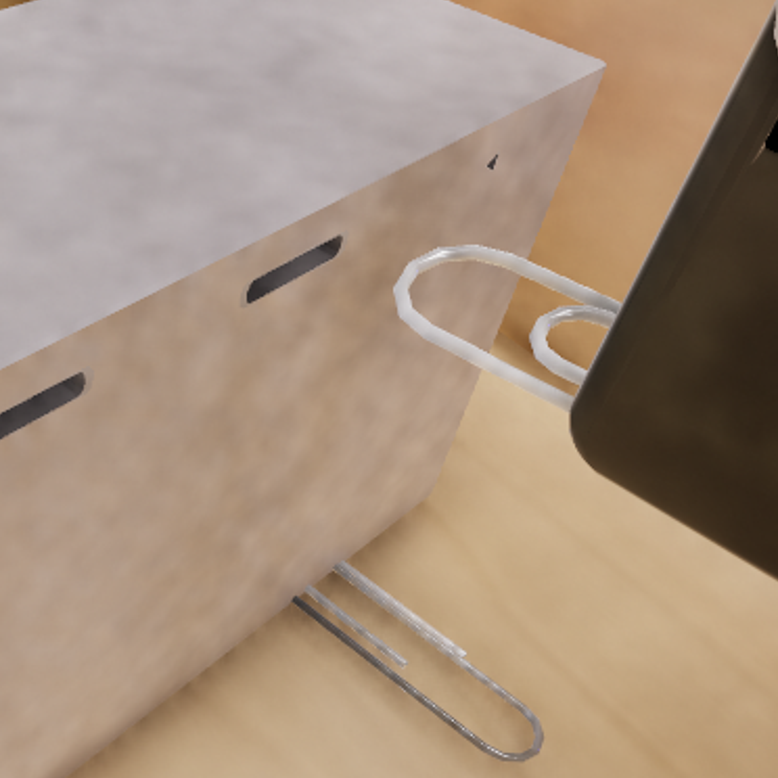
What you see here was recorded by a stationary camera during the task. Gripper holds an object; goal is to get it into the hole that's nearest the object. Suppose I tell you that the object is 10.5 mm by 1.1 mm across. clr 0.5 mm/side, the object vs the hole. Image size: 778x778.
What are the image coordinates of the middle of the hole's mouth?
(295, 268)

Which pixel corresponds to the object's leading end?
(407, 265)

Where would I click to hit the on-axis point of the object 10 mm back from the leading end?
(528, 324)

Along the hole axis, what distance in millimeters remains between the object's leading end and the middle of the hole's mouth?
8.1 mm

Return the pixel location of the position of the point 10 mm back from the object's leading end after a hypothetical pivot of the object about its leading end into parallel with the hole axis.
(526, 329)

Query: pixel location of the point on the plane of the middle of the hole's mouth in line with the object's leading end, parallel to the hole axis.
(321, 219)

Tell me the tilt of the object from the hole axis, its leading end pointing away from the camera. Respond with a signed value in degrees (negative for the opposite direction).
1

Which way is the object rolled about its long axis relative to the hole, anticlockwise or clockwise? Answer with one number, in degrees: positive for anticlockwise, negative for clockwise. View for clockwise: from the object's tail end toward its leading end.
12

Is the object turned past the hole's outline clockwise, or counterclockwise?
counterclockwise

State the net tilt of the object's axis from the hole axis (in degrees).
2°
